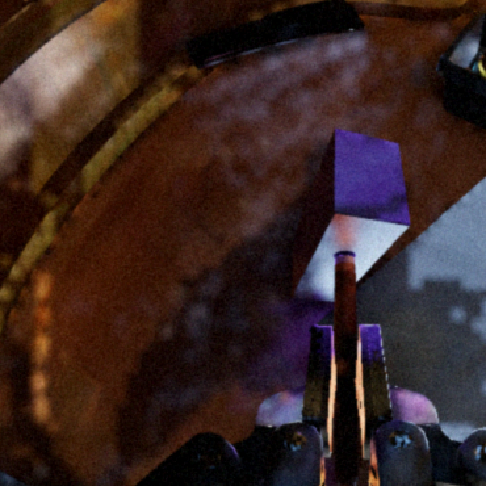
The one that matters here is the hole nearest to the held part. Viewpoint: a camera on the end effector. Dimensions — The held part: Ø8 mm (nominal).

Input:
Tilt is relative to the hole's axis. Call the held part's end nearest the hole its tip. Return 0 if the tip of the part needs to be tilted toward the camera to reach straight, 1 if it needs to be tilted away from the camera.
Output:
1

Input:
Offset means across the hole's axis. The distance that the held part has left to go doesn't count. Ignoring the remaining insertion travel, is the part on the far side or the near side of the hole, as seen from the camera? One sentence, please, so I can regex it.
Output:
It is on the near side.

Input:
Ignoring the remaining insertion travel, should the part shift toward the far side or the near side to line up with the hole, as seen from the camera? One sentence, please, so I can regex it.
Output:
It should shift toward the far side.
